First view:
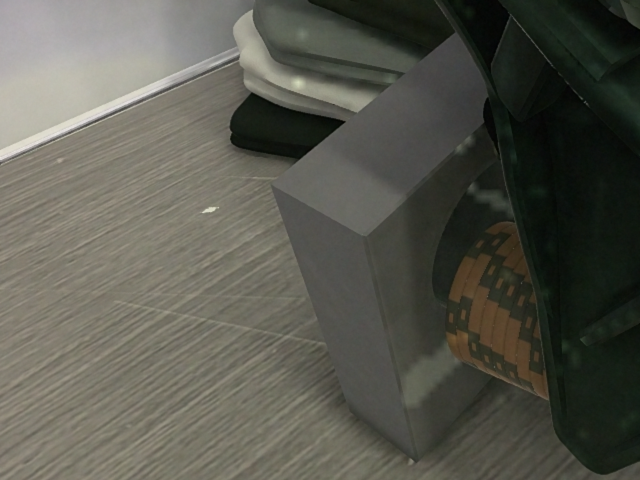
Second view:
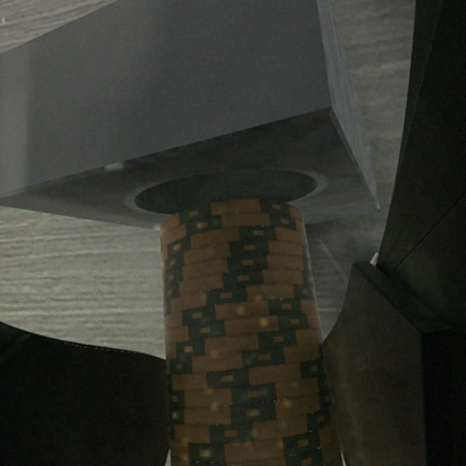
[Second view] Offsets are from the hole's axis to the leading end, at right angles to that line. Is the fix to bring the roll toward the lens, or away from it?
Toward the lens, 15.8 mm.
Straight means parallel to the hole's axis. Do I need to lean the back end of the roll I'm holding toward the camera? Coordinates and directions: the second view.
No.
